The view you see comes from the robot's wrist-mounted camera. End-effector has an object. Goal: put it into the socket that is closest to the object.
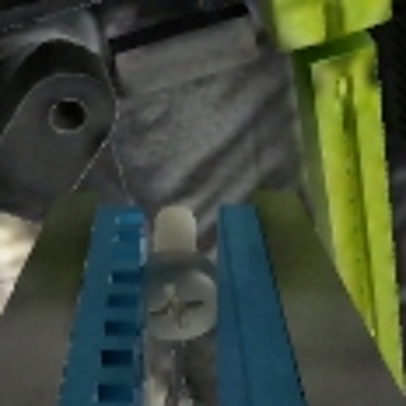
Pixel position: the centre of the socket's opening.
(68, 116)
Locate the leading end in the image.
(175, 220)
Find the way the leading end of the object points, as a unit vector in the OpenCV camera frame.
[0.04, -0.51, 0.86]
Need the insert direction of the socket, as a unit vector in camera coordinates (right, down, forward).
[-0.17, -0.64, 0.75]
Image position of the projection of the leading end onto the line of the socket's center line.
(100, 248)
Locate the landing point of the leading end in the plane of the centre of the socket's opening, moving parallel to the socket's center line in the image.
(132, 92)
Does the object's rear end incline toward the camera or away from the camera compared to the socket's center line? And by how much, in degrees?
Toward, 12 deg
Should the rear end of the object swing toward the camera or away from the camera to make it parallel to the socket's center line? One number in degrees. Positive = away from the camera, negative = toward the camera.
+12
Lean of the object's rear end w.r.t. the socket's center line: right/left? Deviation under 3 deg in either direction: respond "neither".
Left
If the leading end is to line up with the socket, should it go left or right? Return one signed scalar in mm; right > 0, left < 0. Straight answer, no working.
-7.9
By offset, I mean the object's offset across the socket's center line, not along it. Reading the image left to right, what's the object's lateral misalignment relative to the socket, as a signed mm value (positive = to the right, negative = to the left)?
+7.9 mm
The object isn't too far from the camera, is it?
No, it isn't.
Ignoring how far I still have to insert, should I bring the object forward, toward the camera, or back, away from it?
I should bring it back.
